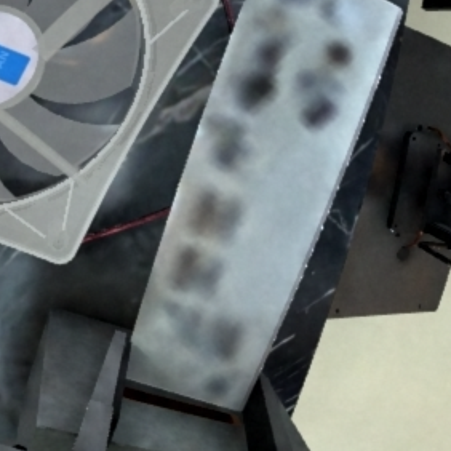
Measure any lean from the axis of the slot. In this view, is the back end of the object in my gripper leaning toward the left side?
Yes

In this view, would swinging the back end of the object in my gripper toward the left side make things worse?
Yes

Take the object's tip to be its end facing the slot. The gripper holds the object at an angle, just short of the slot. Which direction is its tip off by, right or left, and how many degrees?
Right, 7 degrees

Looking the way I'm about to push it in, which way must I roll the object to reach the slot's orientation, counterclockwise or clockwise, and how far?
Counterclockwise, 15°.

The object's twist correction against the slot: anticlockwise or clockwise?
The twist correction is anticlockwise.
